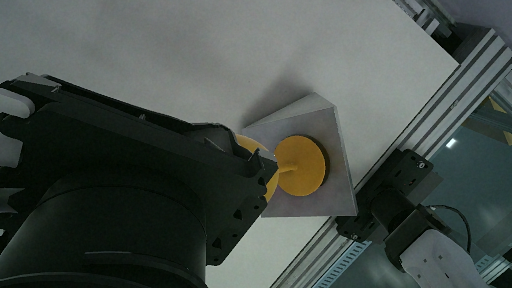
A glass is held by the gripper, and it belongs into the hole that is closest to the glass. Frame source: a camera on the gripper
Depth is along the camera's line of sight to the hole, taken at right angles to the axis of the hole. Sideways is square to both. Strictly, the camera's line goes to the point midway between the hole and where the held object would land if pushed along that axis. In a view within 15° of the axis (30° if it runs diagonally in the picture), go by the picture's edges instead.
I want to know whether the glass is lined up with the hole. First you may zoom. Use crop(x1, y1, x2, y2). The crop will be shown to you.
crop(270, 120, 370, 220)
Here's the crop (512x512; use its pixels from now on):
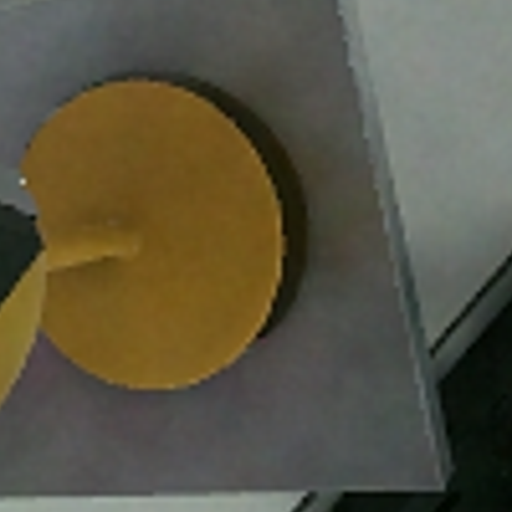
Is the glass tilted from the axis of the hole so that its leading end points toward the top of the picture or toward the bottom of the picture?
down
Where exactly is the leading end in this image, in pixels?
(137, 234)
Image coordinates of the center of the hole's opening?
(153, 223)
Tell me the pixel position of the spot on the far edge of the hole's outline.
(37, 292)
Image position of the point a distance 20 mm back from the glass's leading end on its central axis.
(95, 241)
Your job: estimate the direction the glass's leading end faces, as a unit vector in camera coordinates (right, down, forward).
[0.63, -0.02, 0.78]
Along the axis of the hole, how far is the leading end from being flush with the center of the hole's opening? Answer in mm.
Can't tell exactly at this size: roughly 5 to 40 mm. A closer look would help.
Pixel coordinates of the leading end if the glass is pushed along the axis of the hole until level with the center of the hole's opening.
(153, 225)
